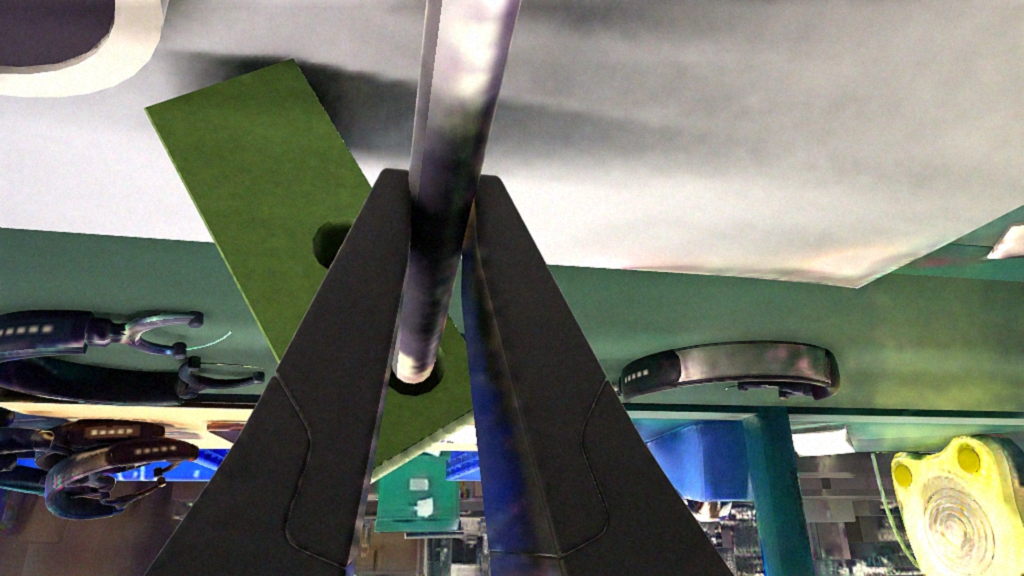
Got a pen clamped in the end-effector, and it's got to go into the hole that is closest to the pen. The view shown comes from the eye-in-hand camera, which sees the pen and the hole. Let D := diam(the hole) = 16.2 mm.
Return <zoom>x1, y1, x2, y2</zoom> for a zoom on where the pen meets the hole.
<zoom>310, 270, 500, 460</zoom>
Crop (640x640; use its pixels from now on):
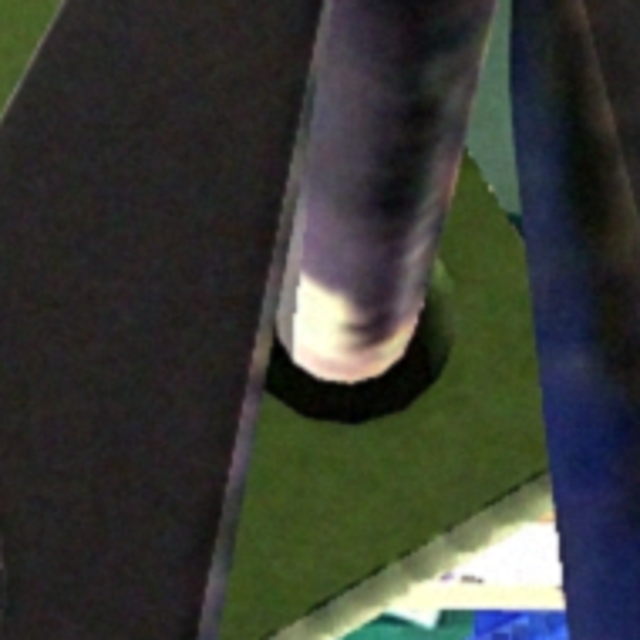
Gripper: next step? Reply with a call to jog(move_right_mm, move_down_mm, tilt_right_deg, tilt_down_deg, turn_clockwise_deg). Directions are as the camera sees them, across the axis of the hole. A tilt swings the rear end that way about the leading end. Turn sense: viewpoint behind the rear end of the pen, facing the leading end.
jog(0.5, -2.5, 0, 6, 0)
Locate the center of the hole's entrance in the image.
(348, 316)
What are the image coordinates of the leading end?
(344, 322)
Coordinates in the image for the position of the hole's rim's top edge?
(355, 211)
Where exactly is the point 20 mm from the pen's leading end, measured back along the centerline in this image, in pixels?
(363, 211)
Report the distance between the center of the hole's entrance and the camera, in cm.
16.1 cm
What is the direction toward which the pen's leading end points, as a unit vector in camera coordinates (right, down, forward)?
[-0.19, 0.45, 0.87]
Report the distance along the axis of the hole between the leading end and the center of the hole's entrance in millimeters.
Unclear from nearly end-on: about 0 to 14 mm. A look from the side would help.
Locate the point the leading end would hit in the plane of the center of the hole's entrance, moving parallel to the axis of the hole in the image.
(339, 349)
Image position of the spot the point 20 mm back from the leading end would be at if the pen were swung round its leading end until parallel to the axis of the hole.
(360, 242)
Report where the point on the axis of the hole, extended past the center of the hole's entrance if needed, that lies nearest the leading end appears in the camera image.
(354, 287)
